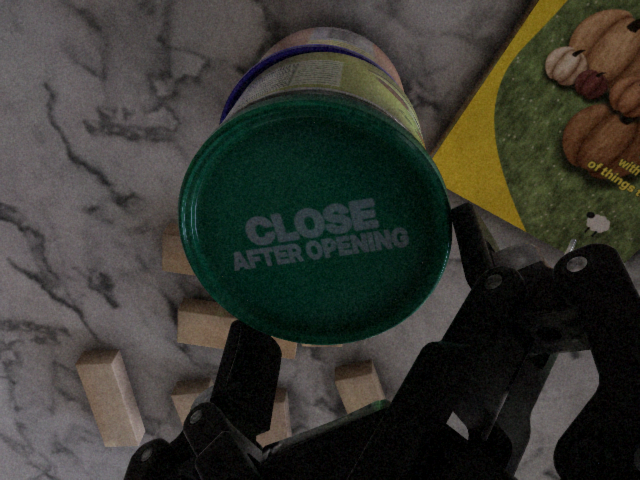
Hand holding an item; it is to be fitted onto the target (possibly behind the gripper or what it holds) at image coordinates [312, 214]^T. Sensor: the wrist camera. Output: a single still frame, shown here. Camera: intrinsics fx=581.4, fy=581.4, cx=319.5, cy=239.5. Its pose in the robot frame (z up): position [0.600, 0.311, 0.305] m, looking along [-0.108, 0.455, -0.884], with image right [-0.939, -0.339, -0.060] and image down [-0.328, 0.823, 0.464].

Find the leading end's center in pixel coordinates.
(314, 227)
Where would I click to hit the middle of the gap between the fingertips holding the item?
(356, 265)
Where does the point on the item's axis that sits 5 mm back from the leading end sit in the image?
(312, 234)
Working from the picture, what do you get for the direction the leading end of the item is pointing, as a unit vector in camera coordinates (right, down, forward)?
[0.12, -0.49, 0.86]
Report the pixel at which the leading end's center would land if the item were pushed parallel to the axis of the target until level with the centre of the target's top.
(316, 213)
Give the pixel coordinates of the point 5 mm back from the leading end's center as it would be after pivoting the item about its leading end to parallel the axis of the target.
(313, 234)
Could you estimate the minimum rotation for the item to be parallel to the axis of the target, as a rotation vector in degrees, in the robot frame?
[3, -3, 0]
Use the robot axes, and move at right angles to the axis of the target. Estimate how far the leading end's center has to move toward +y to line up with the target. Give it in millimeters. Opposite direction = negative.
0.8
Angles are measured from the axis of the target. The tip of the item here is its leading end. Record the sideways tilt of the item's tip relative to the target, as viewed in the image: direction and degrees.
Right, 3°
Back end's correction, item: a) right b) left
a
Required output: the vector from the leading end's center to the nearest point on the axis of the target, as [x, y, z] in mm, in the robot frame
[1.0, 0.8, 0.0]
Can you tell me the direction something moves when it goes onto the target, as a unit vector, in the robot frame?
[0.00, 0.00, -1.00]
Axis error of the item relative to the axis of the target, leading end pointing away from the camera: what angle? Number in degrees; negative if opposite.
-2
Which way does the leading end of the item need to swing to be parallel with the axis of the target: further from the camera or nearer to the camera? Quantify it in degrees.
Further, 2 degrees
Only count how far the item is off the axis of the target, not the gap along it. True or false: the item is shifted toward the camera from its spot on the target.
True
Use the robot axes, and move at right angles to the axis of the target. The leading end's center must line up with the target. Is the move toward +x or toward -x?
+x
